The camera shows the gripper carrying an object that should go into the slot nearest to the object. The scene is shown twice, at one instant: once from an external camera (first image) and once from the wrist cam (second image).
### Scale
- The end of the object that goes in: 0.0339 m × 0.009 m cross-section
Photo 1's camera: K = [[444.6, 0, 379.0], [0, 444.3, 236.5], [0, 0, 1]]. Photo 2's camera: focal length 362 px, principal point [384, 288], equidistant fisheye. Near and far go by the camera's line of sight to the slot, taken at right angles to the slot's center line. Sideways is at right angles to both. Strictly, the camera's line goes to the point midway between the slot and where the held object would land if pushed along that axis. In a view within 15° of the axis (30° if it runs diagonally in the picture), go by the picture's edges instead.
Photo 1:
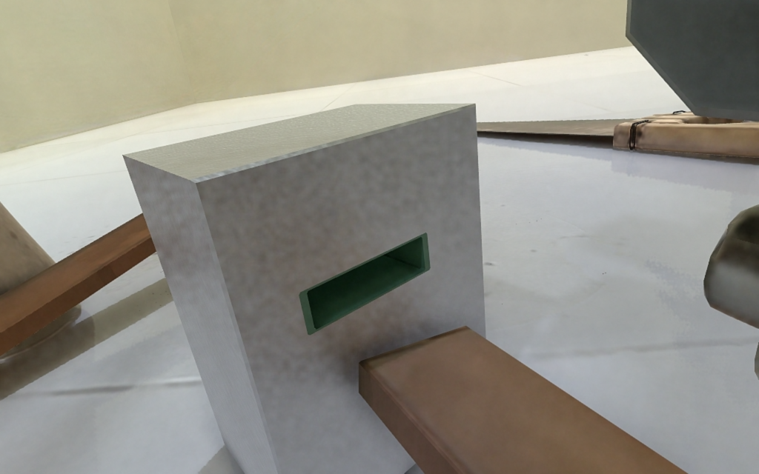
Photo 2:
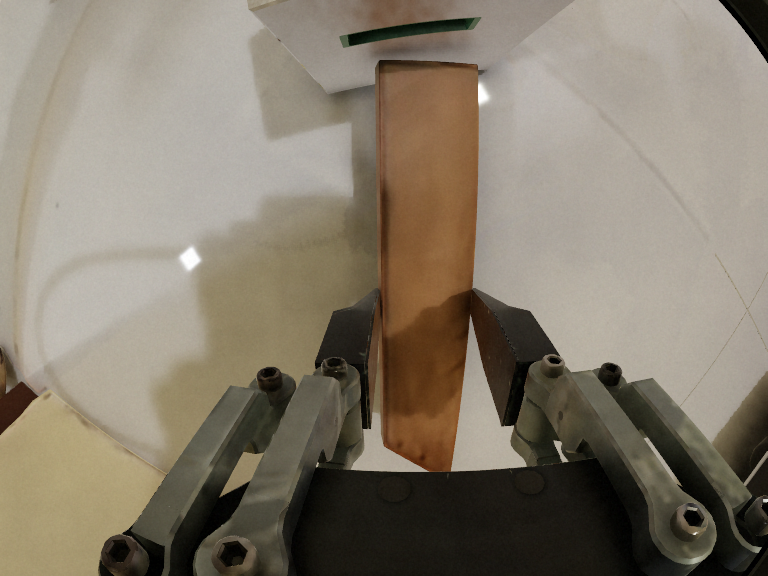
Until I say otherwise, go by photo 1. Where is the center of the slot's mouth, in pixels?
[372, 279]

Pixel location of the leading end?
[414, 355]

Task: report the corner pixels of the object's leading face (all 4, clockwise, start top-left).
[355, 357], [466, 324], [463, 353], [356, 390]

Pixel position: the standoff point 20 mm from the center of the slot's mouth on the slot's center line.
[434, 307]

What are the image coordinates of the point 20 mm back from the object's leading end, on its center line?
[465, 399]

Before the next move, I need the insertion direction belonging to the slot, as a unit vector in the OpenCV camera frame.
[-0.64, -0.22, 0.74]

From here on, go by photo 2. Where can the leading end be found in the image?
[426, 62]

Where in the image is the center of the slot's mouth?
[410, 30]

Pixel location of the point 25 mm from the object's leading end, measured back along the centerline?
[427, 132]

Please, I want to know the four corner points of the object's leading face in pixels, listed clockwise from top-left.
[379, 56], [478, 64], [468, 69], [375, 63]

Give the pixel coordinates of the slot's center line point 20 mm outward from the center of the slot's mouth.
[424, 95]

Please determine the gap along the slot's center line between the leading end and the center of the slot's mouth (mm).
4.3

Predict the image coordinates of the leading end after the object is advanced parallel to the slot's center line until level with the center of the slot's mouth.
[424, 50]

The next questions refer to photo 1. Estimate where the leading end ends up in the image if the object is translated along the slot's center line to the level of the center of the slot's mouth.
[402, 348]

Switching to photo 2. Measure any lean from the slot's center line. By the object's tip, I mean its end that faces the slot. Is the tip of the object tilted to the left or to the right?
The tip is tilted to the right.

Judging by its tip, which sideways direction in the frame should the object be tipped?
Left

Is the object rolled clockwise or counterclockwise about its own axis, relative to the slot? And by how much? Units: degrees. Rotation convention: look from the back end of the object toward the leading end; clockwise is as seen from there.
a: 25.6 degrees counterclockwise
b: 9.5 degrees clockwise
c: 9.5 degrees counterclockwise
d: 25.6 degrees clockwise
b

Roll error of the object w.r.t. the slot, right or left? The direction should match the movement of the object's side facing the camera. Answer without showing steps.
Right

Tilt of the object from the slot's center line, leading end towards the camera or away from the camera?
Away

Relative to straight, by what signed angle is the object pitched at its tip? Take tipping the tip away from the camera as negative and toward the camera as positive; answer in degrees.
-1.6°

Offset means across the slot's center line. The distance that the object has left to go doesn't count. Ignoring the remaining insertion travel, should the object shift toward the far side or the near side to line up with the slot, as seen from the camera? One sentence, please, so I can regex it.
It should shift toward the near side.

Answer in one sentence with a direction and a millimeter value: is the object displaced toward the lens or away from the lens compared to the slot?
It is displaced 24.3 mm away from the lens.

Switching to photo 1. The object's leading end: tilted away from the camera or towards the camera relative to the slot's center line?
Away

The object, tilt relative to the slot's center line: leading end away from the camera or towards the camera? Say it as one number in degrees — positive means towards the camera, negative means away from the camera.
-7.1
